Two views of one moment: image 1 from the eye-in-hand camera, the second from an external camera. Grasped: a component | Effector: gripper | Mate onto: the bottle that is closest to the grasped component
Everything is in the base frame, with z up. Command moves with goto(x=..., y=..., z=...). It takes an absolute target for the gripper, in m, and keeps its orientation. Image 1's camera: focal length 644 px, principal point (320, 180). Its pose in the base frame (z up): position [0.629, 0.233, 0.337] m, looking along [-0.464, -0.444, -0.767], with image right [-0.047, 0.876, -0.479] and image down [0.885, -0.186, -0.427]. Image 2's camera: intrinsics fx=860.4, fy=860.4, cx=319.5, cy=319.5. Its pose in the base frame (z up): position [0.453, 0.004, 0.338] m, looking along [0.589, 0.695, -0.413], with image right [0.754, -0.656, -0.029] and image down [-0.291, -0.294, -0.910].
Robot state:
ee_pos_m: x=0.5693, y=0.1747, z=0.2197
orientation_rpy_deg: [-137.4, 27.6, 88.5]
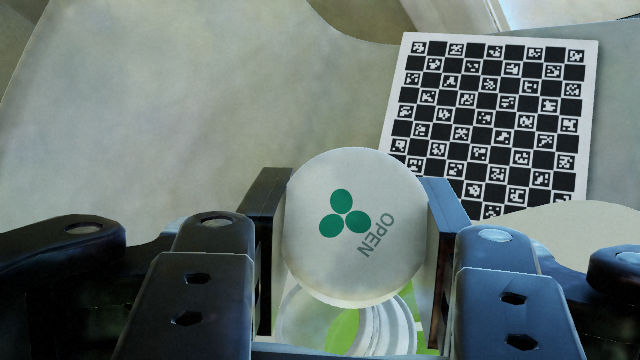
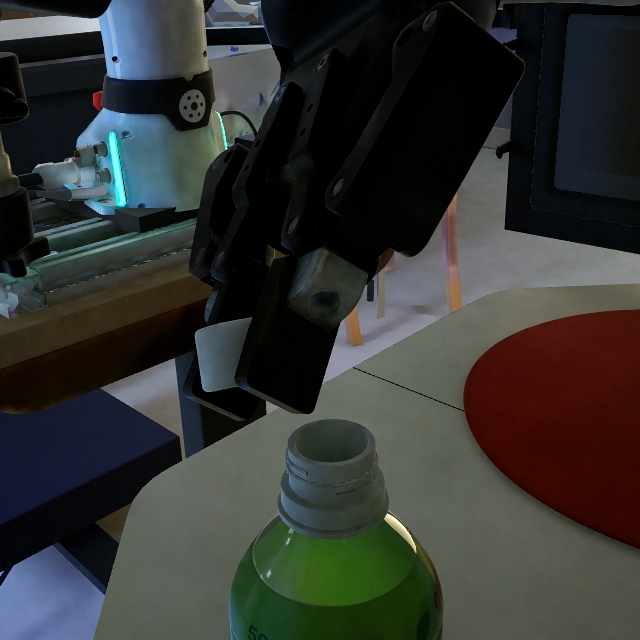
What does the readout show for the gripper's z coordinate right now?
0.2197 m
